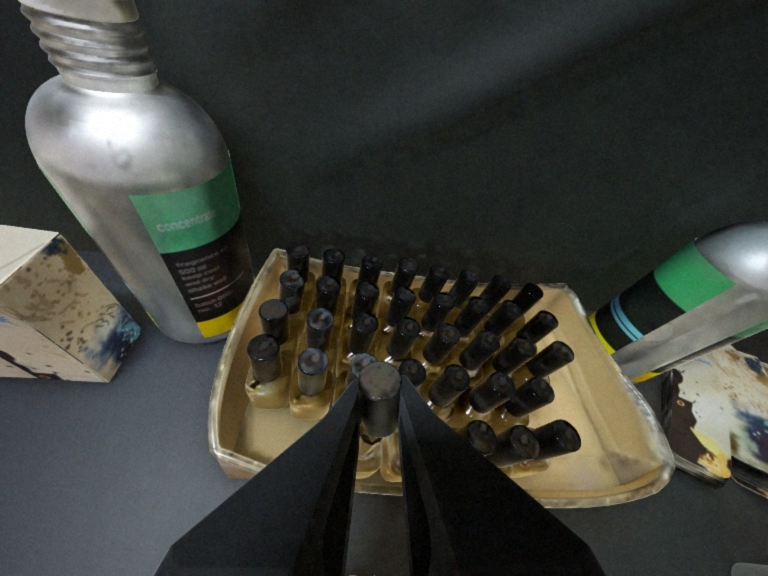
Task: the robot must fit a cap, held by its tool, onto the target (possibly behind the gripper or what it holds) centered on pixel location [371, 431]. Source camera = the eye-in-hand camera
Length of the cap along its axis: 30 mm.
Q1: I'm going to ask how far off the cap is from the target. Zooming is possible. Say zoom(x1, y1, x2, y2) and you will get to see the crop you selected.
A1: zoom(330, 370, 430, 470)
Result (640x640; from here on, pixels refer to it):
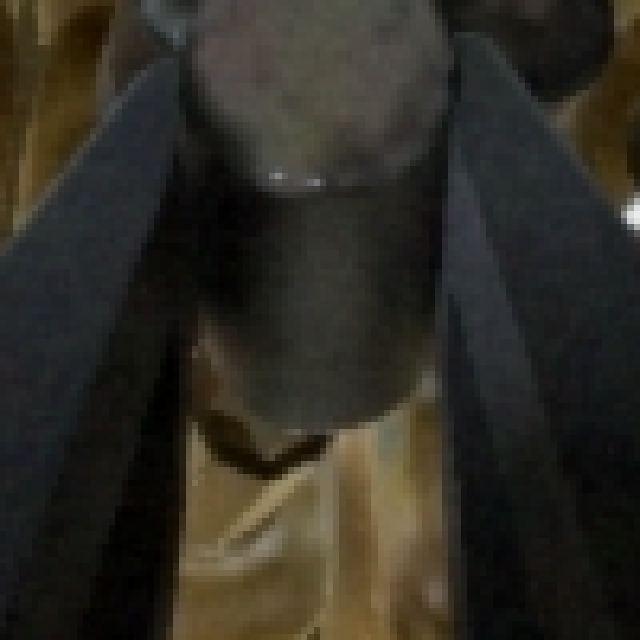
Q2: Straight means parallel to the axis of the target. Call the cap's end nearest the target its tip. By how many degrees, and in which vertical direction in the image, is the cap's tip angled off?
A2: 10° down
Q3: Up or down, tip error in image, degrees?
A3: Down 10°
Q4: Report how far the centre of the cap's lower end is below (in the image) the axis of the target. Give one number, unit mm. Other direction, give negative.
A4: 0
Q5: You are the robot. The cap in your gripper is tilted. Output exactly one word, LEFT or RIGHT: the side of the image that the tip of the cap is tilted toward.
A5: RIGHT
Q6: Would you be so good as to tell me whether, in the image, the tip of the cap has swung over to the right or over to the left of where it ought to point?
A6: It has swung 12° over to the right.
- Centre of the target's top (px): (264, 391)
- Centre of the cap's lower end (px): (322, 313)
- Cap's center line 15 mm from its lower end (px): (319, 193)
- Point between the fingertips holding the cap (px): (315, 129)
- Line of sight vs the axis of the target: 16 degrees
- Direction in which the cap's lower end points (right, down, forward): [0.00, 0.78, 0.63]
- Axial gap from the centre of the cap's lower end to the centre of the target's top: 20 mm
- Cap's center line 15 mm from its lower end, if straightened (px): (374, 241)
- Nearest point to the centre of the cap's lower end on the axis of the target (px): (319, 314)
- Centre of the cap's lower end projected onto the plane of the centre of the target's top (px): (266, 390)
